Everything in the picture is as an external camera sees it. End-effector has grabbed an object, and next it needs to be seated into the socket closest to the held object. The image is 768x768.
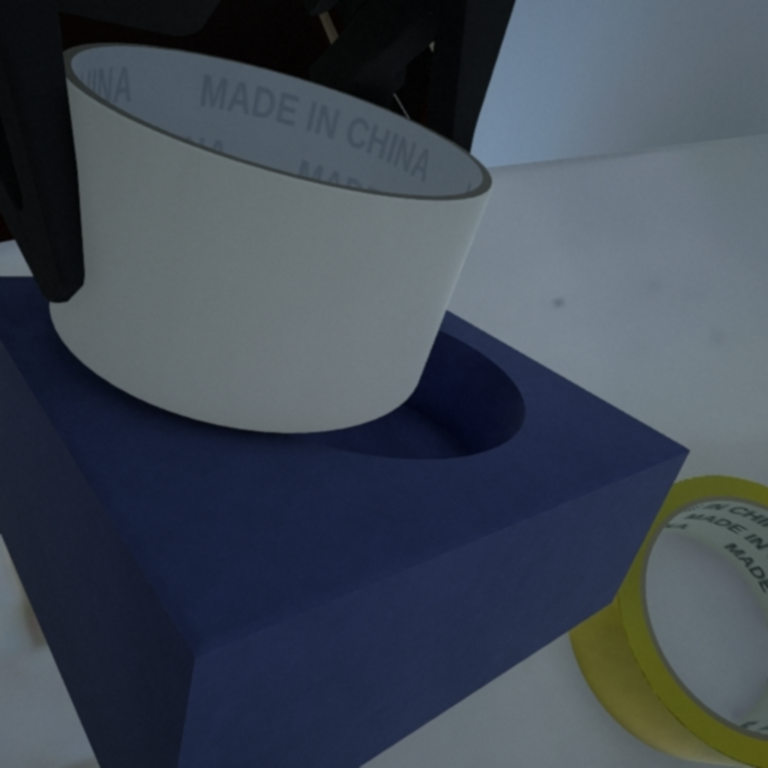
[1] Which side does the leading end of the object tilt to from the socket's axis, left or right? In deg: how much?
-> 3° left
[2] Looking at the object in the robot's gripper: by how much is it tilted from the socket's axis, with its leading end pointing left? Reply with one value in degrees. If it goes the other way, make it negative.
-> 3
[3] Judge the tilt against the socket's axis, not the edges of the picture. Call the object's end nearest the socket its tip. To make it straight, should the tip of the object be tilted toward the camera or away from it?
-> The tip should be tilted 7° toward the camera.
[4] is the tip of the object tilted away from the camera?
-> yes
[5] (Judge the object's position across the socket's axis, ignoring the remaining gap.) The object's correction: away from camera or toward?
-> Away from the camera.
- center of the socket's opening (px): (356, 360)
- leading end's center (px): (250, 318)
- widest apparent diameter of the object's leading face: 377 px
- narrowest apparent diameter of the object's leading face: 181 px
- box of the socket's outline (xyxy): [175, 294, 524, 458]
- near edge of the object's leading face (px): (210, 424)
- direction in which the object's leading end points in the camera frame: [-0.28, 0.81, 0.52]
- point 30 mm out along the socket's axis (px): (386, 237)
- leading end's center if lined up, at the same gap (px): (361, 338)
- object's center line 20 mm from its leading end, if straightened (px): (264, 232)
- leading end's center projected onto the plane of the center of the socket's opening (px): (246, 341)
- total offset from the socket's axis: 0.0258 m
